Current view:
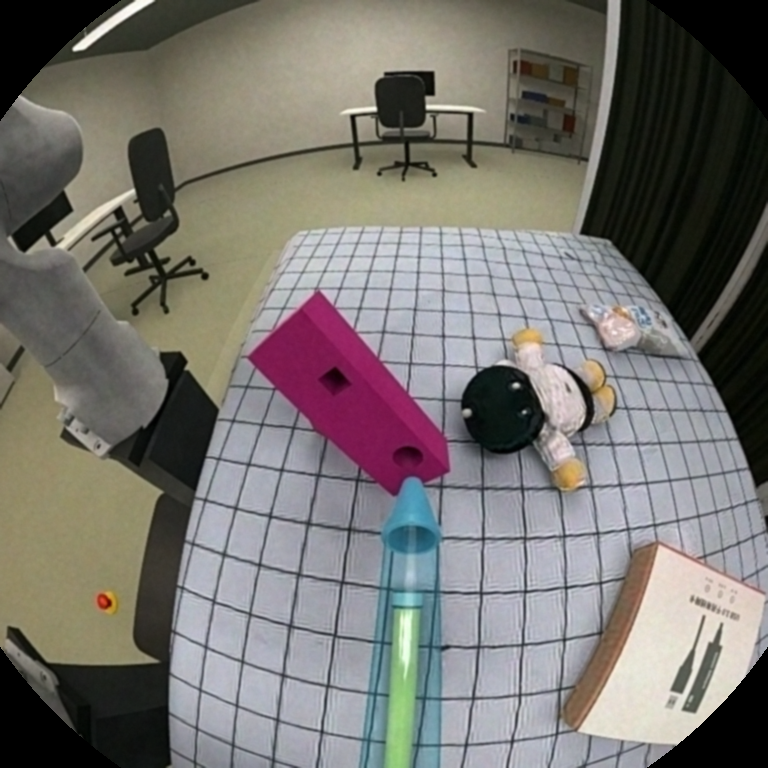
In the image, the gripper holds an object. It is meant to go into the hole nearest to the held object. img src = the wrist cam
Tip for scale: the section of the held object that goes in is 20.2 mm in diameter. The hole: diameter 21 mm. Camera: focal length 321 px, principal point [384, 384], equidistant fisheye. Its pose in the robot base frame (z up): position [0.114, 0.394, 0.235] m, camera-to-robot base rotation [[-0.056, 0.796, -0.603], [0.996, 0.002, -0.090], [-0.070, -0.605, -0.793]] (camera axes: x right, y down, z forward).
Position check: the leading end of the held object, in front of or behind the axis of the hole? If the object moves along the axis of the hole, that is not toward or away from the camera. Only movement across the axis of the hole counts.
behind

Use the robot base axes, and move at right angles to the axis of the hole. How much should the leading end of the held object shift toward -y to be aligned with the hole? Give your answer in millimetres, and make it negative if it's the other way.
3.4

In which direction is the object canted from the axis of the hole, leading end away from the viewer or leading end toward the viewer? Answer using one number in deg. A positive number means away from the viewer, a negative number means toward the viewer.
5

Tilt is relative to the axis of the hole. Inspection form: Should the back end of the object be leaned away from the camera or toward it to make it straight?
The back end should be leaned 5° away from the camera.

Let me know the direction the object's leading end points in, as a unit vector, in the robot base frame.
[-0.90, 0.00, -0.44]

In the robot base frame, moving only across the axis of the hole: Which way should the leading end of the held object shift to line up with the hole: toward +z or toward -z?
+z

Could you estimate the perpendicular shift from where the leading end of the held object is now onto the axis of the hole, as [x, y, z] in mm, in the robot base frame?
[-1.2, -3.4, 3.2]

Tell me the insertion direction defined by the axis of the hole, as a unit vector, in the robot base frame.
[-0.93, 0.00, -0.36]

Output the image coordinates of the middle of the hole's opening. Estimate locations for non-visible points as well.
[407, 457]

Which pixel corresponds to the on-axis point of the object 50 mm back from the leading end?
[411, 545]

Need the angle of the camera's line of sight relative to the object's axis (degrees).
44 degrees

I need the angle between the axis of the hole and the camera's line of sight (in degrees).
45 degrees

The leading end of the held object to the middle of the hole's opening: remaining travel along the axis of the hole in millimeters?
19.4 mm

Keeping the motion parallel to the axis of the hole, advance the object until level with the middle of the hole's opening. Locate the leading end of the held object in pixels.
[412, 461]
